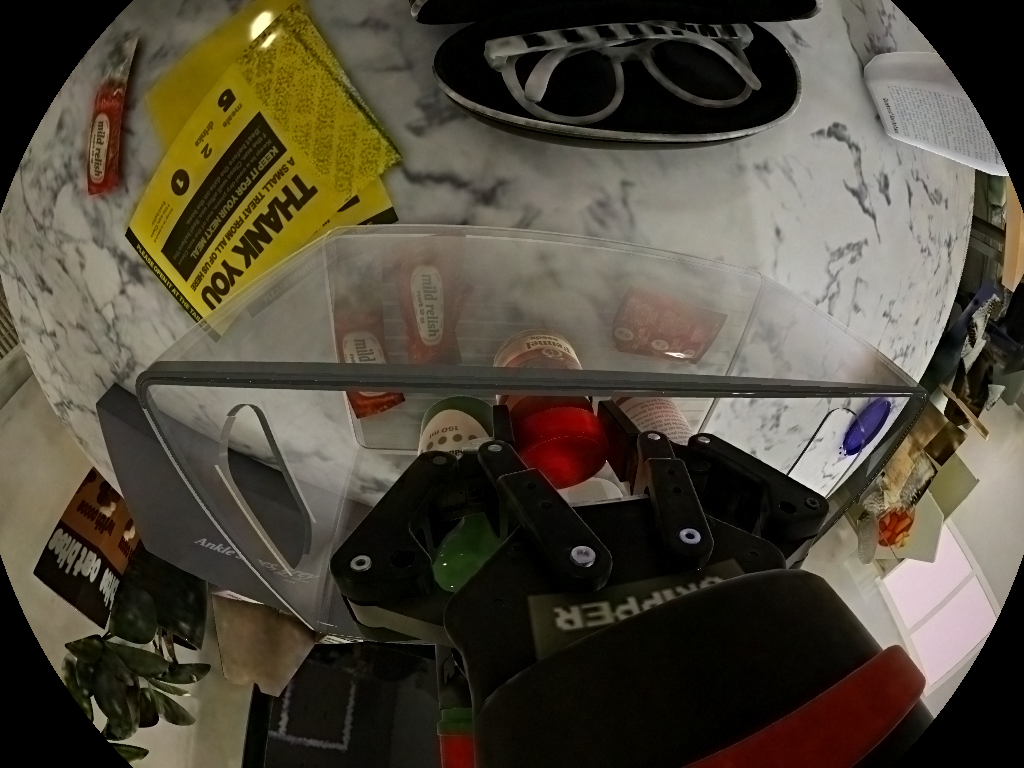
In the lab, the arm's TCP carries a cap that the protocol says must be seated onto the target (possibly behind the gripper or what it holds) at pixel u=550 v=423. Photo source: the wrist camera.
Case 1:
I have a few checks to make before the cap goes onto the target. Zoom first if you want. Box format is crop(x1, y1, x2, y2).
crop(490, 350, 640, 500)
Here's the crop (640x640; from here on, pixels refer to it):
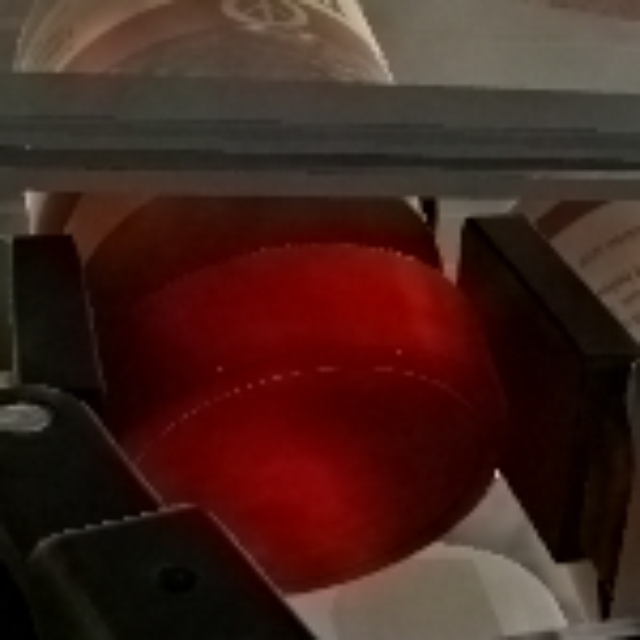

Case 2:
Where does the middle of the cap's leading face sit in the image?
(279, 389)

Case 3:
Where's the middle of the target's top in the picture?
(258, 315)

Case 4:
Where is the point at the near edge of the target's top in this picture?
(218, 168)

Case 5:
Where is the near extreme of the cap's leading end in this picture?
(242, 253)

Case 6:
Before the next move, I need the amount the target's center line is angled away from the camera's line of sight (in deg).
44 deg

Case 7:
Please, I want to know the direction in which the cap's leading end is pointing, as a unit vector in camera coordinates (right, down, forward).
[-0.12, -0.67, 0.73]

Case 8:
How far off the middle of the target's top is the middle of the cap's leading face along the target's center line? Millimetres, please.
3.1 mm

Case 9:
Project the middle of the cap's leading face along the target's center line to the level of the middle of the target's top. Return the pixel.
(273, 368)

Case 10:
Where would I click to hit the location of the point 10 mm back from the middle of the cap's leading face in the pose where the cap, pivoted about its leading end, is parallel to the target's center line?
(297, 458)

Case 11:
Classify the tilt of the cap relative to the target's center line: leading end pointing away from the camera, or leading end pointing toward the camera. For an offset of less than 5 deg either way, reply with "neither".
toward

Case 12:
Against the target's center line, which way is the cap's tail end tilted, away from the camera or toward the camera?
away

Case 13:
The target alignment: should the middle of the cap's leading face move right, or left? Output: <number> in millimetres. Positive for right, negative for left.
-0.1

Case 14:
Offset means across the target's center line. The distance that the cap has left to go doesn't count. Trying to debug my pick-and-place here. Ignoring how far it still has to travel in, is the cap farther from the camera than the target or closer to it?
Farther

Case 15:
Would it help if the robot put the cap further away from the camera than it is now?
No

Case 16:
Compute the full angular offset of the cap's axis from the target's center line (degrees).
7 deg
